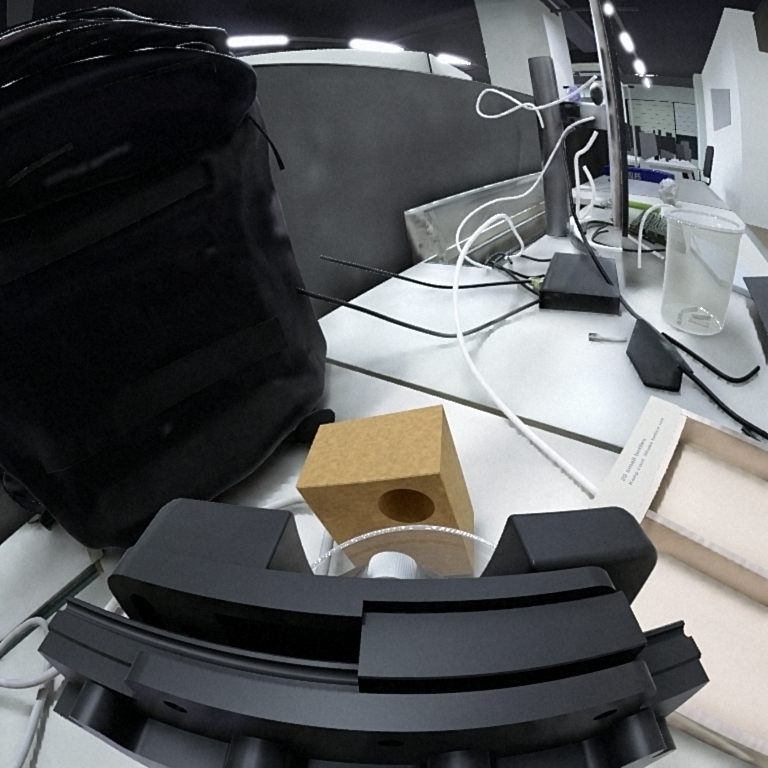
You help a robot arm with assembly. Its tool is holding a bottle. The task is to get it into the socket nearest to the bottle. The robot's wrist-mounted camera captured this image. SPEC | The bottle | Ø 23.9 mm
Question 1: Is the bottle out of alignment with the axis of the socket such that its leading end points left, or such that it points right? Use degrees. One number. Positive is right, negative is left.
-1
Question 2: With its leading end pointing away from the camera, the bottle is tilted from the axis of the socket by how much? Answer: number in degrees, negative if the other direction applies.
6
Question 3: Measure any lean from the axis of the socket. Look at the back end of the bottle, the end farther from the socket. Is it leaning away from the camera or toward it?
Toward it
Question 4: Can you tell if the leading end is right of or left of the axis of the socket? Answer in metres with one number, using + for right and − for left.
-0.0021
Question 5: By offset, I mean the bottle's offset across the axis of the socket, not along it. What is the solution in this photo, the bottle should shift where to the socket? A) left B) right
B
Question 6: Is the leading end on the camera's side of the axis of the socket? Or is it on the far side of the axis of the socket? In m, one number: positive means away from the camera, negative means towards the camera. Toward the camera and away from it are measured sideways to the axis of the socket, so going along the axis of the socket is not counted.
0.0134
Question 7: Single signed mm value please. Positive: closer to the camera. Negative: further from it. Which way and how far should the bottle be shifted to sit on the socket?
13.4
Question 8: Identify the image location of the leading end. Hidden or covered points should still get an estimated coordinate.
(393, 564)
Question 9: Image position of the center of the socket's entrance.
(406, 506)
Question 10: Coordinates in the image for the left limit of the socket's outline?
(377, 503)
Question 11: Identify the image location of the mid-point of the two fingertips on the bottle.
(389, 573)
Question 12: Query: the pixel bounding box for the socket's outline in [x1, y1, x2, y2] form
[377, 488, 434, 522]
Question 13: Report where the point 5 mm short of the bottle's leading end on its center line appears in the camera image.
(392, 573)
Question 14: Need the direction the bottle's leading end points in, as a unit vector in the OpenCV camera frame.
[0.12, -0.48, 0.87]
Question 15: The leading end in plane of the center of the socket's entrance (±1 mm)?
No
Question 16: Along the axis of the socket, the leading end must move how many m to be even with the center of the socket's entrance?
0.0234 m
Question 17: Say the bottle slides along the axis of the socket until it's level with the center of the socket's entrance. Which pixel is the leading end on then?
(399, 522)
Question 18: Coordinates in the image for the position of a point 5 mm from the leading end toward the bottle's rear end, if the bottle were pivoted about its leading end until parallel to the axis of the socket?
(391, 573)
